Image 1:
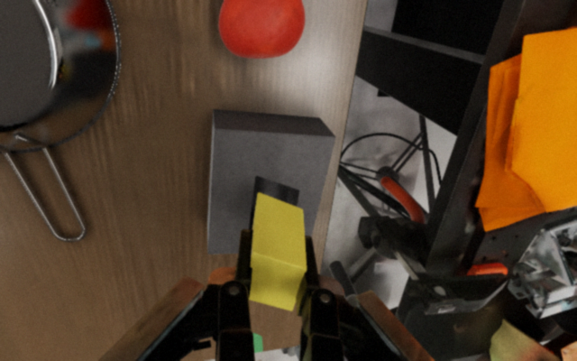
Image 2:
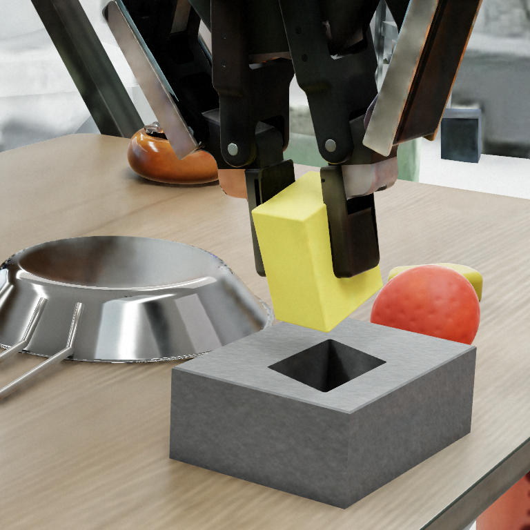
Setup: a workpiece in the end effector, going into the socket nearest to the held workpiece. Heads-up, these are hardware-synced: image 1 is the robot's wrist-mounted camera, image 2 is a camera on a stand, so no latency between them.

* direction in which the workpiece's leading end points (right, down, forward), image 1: [-0.01, -0.65, 0.76]
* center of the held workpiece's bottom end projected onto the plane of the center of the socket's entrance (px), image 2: [327, 359]
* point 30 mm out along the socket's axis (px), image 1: [283, 241]
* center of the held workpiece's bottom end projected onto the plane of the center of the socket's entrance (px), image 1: [270, 204]
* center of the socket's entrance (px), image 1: [273, 210]
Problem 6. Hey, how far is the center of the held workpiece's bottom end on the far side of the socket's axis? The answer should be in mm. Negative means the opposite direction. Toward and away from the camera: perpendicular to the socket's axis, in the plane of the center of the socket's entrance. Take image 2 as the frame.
5.7
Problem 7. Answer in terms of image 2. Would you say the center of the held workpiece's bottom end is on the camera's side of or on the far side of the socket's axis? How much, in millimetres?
far side, 5.7 mm
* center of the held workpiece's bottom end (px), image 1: [276, 224]
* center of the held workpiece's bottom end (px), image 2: [330, 303]
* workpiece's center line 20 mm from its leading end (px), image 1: [275, 251]
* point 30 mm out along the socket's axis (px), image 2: [331, 280]
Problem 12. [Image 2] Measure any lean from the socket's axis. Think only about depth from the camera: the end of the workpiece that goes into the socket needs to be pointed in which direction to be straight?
Toward the camera
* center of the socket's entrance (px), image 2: [327, 364]
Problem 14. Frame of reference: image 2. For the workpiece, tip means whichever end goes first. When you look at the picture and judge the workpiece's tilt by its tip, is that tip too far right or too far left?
The tip is too far right.
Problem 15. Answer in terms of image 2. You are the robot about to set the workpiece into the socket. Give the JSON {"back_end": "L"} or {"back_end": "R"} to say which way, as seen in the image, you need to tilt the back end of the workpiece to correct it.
{"back_end": "R"}
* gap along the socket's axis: 20.2 mm
